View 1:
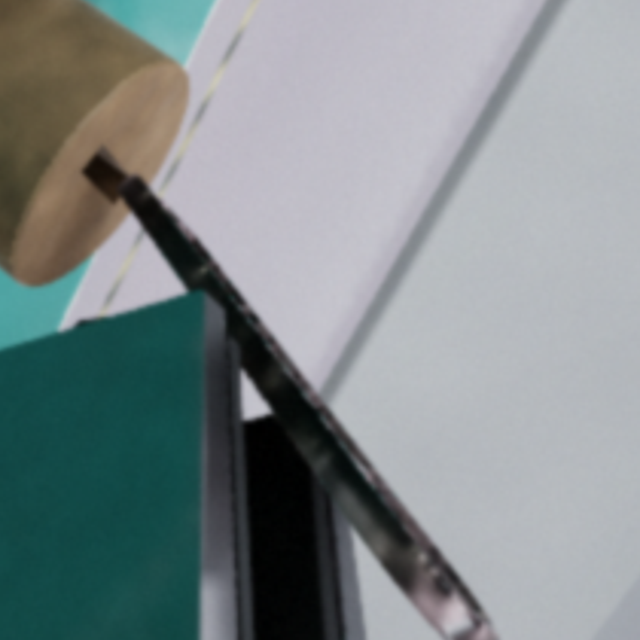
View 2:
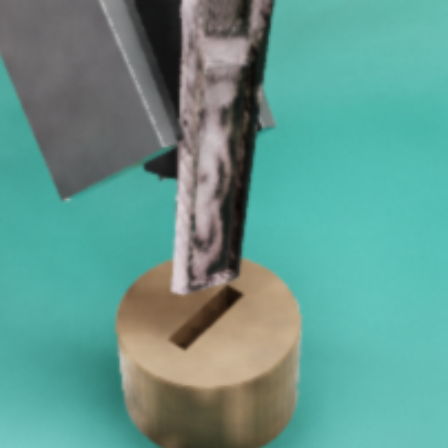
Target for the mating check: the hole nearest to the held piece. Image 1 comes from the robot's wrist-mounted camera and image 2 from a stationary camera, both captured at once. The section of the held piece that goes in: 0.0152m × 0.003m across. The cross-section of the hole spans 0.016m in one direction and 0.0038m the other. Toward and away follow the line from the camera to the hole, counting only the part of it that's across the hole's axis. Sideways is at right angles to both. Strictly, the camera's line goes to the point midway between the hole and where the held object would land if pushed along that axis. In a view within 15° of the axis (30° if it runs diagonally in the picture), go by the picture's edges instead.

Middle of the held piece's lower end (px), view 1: (157, 213)
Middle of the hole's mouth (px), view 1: (108, 176)
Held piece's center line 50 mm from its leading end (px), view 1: (431, 582)
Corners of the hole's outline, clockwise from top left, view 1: (102, 143), (133, 179), (114, 205), (81, 171)
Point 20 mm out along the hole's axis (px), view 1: (247, 277)
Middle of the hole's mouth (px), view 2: (206, 317)
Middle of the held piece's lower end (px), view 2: (206, 285)
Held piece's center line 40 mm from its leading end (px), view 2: (225, 41)
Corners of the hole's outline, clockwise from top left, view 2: (167, 340), (226, 284), (244, 294), (185, 350)
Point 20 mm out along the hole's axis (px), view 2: (203, 235)
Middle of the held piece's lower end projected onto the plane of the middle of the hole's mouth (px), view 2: (207, 314)
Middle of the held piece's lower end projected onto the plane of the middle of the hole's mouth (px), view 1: (106, 176)
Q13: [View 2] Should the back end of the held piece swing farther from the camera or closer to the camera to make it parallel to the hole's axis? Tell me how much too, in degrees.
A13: Closer, 31°
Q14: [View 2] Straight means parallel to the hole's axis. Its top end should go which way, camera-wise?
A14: Toward the camera.
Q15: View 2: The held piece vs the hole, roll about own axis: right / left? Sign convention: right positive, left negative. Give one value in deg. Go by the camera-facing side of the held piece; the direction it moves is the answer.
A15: -1
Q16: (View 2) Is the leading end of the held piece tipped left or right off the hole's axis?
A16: Left
